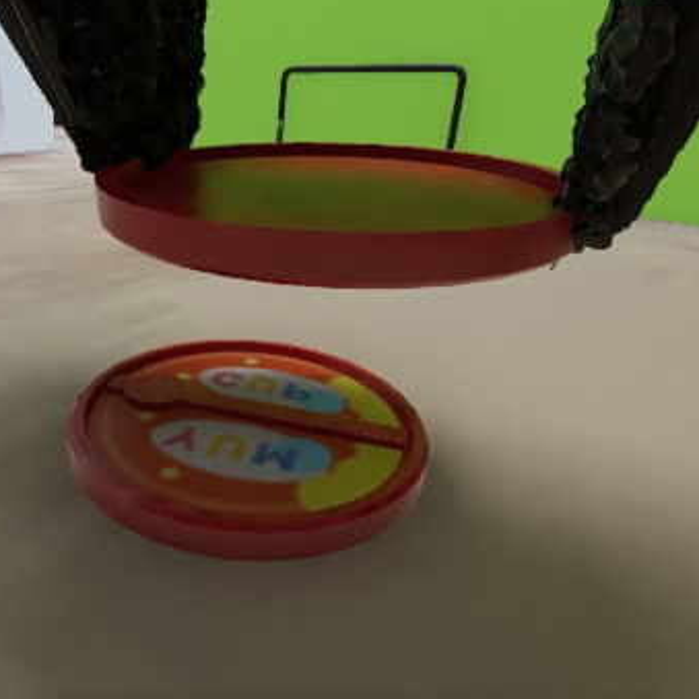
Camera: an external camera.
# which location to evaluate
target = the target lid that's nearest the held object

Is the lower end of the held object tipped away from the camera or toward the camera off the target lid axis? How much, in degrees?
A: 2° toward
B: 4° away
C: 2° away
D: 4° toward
B
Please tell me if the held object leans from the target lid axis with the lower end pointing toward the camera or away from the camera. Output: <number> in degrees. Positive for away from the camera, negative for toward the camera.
4
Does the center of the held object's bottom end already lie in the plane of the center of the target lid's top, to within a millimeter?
no
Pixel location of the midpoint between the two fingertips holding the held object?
(325, 200)
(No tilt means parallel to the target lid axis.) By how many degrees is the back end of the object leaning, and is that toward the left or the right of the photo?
2°, toward the left.
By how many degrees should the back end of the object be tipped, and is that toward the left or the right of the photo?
2°, toward the right.
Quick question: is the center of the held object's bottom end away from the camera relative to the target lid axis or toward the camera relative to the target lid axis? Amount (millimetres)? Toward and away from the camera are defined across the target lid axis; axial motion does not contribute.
toward, 6.1 mm
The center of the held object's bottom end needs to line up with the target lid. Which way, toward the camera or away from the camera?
away
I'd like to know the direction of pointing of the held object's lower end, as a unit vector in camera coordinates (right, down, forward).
[0.00, 0.90, 0.43]
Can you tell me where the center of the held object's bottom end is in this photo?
(326, 210)
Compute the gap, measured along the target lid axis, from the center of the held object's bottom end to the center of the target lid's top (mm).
29.2 mm
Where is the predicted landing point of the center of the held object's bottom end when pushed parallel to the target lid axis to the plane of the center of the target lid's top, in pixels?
(302, 433)
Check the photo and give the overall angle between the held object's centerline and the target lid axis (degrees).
5°
